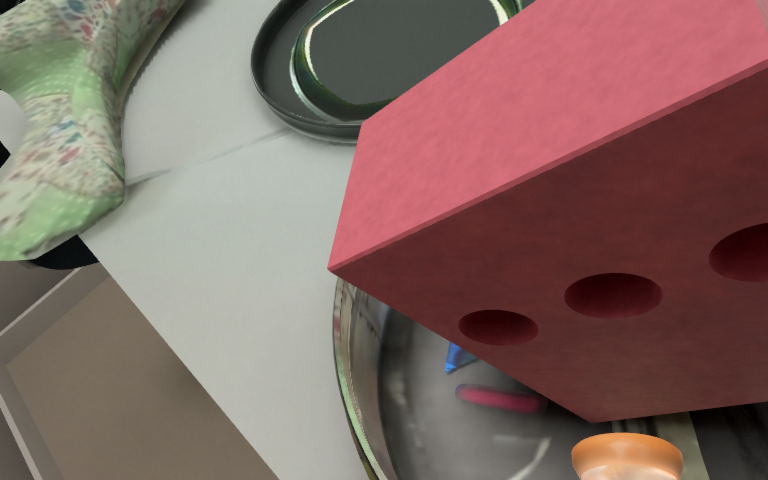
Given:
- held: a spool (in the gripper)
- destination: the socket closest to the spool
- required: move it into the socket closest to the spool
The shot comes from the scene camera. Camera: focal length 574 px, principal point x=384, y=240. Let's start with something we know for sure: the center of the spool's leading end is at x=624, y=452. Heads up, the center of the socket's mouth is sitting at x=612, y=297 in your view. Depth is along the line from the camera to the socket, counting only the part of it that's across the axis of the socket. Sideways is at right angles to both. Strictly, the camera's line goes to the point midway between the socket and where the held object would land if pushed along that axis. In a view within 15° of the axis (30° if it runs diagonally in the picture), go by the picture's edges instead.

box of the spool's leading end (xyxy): [571, 431, 681, 471]
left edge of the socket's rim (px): x=564, y=299
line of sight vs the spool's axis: 68°
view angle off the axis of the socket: 61°
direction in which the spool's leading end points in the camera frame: [0.15, -0.76, 0.64]
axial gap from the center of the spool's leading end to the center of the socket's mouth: 33 mm
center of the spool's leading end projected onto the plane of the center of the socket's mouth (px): x=612, y=301

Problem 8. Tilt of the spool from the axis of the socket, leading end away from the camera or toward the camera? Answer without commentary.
away

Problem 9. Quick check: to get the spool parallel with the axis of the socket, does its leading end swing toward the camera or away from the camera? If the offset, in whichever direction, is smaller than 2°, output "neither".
toward

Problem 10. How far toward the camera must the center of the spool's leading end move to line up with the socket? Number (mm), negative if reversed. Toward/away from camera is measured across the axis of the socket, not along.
+2

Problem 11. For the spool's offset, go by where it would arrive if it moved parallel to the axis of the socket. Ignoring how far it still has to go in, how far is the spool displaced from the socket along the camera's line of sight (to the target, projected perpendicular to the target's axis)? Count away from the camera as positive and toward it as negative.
+2 mm

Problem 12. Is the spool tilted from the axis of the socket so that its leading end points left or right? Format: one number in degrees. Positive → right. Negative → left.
-2
